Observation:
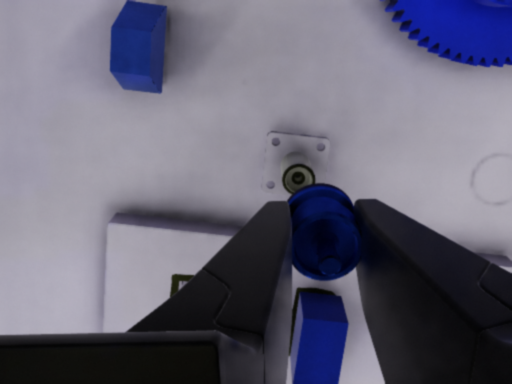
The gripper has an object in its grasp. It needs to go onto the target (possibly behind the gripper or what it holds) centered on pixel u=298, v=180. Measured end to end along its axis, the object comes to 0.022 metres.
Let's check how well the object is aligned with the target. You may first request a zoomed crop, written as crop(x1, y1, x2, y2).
crop(240, 120, 400, 280)
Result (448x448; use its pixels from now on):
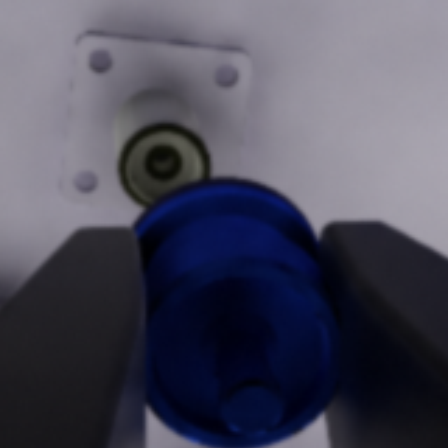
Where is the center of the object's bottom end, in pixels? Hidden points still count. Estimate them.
x=218, y=268
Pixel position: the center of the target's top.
x=164, y=169
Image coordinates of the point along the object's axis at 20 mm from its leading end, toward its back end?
x=249, y=392
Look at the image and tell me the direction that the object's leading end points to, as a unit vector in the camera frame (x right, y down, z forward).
[0.01, -0.33, 0.94]
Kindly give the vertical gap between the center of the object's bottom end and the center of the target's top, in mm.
30.4 mm
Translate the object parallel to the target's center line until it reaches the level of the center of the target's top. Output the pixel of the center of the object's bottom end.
x=188, y=158
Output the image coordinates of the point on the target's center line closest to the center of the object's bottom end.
x=189, y=282
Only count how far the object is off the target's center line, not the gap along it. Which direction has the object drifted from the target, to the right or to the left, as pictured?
It has drifted to the right.
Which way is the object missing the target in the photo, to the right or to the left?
It's missing it to the right.
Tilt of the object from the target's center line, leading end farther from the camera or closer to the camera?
closer
